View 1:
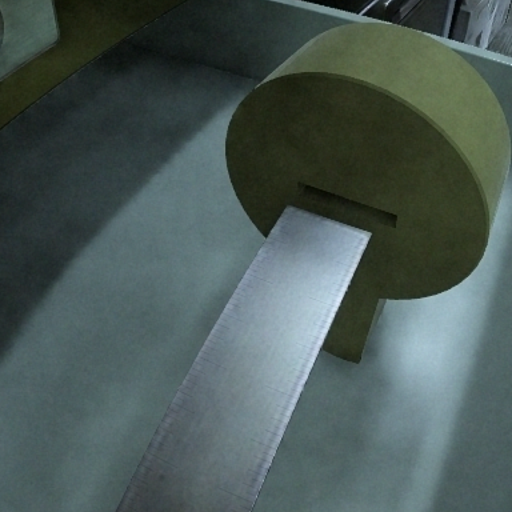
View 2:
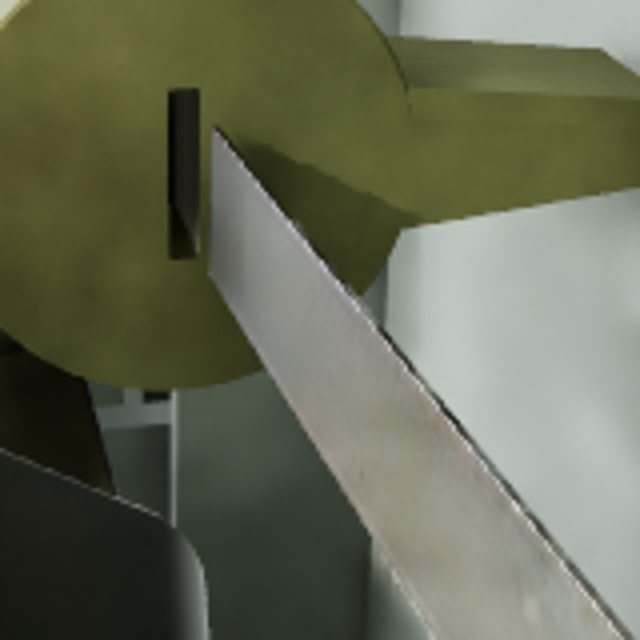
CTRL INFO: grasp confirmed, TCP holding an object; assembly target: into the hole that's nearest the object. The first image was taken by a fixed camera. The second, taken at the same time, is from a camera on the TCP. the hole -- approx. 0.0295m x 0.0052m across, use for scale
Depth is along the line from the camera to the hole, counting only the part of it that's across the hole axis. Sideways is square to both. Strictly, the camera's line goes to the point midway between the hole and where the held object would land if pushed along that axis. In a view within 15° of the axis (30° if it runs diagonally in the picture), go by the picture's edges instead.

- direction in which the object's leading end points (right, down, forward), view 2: [-0.23, -0.32, 0.92]
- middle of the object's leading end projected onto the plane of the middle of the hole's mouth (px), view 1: [334, 211]
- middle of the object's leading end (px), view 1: [329, 219]
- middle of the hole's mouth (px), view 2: [184, 175]
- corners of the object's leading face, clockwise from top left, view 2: [211, 125], [218, 125], [215, 274], [208, 274]
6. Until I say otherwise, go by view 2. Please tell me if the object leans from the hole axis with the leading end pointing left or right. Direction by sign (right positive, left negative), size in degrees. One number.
-3.1
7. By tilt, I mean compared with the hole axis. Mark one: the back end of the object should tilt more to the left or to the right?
left
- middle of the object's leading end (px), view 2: [213, 201]
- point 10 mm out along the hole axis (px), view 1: [330, 229]
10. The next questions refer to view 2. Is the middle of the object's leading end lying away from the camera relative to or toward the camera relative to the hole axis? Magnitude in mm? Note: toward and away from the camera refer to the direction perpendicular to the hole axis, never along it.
away, 4.8 mm
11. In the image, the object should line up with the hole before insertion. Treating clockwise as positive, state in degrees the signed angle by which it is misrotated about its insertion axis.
+1.5°
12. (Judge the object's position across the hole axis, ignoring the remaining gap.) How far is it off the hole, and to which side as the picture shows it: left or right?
2.4 mm to the right
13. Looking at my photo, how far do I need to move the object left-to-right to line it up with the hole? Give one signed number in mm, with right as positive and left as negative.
-2.4 mm
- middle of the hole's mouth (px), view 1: [345, 204]
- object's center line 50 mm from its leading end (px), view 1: [247, 375]
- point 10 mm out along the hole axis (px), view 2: [195, 198]
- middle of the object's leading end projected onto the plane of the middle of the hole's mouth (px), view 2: [209, 193]
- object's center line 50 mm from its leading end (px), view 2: [300, 323]
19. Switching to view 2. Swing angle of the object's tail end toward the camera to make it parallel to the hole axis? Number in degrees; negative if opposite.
-0.9
